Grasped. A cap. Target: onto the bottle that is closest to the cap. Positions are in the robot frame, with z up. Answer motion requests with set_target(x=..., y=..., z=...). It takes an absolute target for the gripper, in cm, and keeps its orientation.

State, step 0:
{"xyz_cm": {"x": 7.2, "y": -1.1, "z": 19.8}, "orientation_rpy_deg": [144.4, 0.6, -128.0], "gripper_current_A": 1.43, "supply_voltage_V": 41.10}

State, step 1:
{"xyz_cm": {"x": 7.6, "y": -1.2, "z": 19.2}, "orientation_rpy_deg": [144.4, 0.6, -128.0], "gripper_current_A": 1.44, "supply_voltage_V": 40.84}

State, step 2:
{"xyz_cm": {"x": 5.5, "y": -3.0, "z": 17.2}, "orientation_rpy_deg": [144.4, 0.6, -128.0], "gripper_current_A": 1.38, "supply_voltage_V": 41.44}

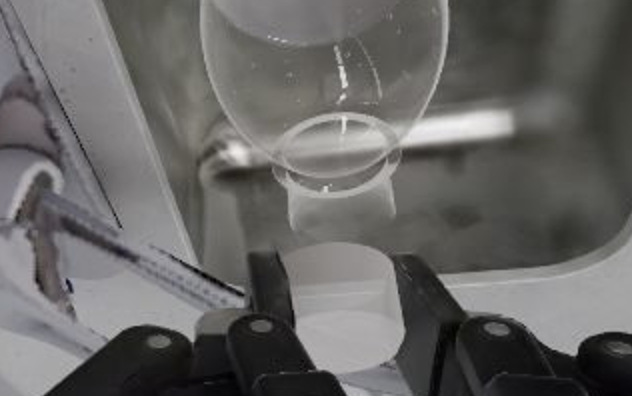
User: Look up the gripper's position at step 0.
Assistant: {"x": 7.2, "y": -1.1, "z": 19.8}

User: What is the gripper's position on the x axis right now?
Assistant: 5.5

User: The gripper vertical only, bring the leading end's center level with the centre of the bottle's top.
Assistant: set_target(x=5.5, y=-3.0, z=13.8)

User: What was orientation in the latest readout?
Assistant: [144.4, 0.6, -128.0]
